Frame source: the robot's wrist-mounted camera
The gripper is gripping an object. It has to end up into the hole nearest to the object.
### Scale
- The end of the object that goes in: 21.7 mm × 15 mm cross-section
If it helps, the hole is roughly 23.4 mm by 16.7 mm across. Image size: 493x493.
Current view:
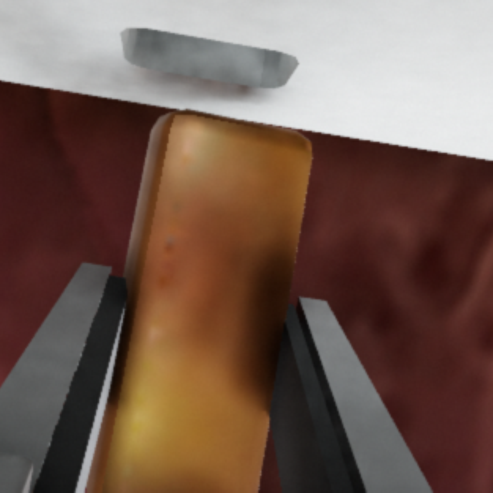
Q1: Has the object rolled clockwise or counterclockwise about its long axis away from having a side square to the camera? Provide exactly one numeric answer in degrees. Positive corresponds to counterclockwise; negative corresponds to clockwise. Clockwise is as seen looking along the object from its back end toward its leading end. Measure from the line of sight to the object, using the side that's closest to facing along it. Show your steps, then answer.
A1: Across its leading end, its midline runs from (164, 107) to (300, 135)
Square to the camera, that would run from (163, 109) to (304, 134)
So it's rolled about 15° clockwise
Answer: -15
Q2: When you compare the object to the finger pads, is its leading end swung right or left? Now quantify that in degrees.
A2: 0°
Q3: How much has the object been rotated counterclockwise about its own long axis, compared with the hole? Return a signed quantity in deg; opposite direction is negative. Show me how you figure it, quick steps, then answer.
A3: Across its leading end, its midline runs from (164, 107) to (300, 135)
Matched to the hole, that would run from (163, 109) to (303, 134)
So it's rolled about 11° clockwise
Answer: -11
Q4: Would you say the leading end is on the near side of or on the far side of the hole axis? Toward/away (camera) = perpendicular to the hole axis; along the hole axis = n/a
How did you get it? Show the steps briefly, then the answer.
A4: Leading end at (234, 122), hole at (208, 60)
Gap along the axis ≈ 6.5 mm
Pushed straight in, it lands at (240, 79)
Its miss has a component of 13.2 px to the far side
Scale that way ≈ 2.21 px/mm
Offset = 13.2 / 2.21 = 6.0 mm
Answer: far side
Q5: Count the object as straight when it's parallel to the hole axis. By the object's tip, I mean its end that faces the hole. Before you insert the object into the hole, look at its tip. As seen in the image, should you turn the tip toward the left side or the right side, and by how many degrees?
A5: The left side, 2 degrees
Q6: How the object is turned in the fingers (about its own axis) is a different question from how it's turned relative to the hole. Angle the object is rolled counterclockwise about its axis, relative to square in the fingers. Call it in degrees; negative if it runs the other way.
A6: -10
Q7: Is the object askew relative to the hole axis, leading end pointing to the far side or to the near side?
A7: near side
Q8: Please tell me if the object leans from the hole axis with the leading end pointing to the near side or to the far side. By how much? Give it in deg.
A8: near side, 8°
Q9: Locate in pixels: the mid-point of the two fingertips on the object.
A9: (198, 329)
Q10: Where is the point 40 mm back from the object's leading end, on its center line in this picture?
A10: (183, 410)
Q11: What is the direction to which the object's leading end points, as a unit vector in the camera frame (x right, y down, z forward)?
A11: [0.17, -0.98, 0.12]
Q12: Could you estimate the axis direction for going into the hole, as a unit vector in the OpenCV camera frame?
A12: [0.13, -0.96, 0.25]
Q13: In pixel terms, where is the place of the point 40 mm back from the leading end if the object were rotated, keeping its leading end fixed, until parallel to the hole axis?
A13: (191, 423)
